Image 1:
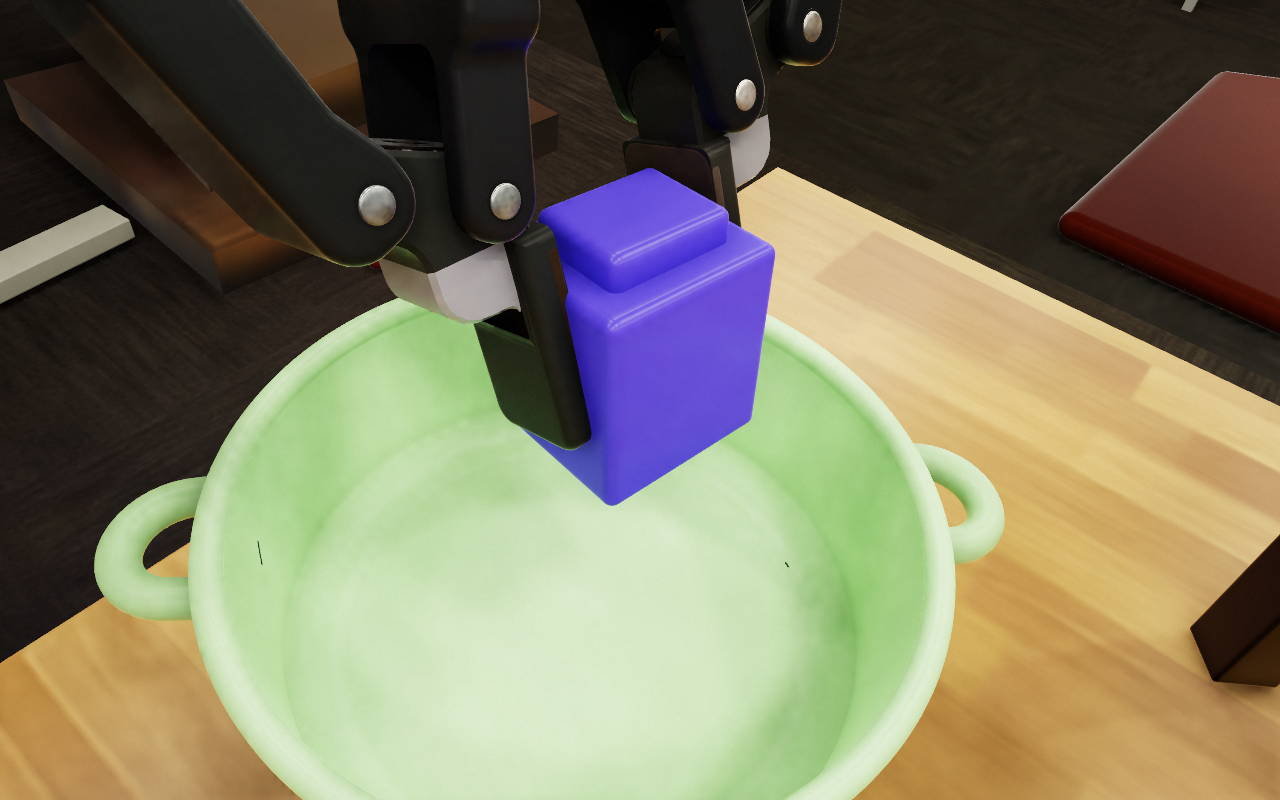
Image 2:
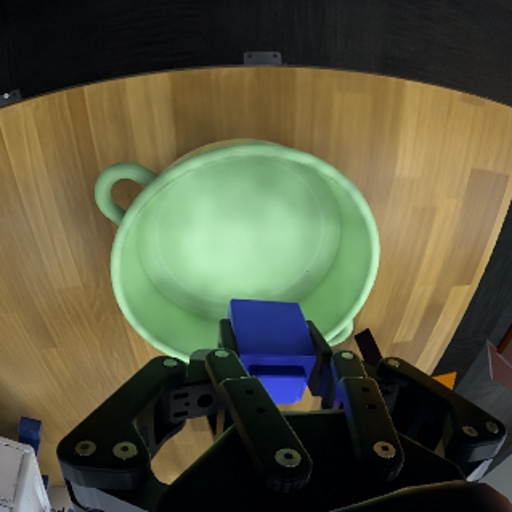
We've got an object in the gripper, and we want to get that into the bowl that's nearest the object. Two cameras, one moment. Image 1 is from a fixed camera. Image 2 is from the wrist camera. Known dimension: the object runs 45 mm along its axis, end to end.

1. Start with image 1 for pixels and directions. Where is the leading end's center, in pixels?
(629, 419)
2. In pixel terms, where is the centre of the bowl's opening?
(587, 486)
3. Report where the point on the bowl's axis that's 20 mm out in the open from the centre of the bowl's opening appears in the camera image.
(592, 420)
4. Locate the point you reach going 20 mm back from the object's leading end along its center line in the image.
(631, 336)
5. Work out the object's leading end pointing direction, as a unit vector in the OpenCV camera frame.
[-0.03, 0.75, 0.66]
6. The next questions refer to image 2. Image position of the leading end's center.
(259, 324)
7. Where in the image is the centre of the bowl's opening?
(250, 284)
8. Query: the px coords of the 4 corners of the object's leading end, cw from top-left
(229, 296), (299, 301), (285, 347), (222, 345)
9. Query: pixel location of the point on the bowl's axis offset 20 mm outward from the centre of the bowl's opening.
(255, 308)
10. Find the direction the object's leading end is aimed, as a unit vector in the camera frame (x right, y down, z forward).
[-0.03, -0.60, 0.80]
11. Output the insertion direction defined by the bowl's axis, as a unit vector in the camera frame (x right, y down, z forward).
[-0.04, -0.67, 0.74]
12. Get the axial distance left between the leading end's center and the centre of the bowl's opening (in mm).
24.2 mm
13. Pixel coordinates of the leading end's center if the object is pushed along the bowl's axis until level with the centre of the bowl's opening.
(253, 294)
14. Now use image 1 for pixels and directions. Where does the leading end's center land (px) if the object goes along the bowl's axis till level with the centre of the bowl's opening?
(619, 500)
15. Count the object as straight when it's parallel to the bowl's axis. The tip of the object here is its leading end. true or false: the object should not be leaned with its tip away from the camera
false
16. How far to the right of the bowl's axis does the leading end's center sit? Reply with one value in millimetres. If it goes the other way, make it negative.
7.0
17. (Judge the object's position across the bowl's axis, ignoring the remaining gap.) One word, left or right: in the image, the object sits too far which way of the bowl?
right
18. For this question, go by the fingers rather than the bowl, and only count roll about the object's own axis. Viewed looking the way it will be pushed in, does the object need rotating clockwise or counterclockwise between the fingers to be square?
counterclockwise
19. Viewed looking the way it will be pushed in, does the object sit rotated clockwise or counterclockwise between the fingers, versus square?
clockwise
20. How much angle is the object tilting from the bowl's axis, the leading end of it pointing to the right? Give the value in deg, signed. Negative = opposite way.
4
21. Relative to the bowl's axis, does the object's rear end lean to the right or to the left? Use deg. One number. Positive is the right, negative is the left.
-4
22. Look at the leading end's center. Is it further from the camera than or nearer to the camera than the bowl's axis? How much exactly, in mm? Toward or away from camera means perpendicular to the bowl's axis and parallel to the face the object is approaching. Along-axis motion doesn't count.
Nearer, 2.9 mm
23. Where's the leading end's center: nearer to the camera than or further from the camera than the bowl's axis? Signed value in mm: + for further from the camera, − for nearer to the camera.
-2.9
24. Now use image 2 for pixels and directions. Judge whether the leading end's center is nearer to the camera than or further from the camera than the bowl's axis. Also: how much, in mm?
Further, 7.5 mm
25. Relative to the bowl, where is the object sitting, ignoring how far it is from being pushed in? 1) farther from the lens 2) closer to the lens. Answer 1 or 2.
1
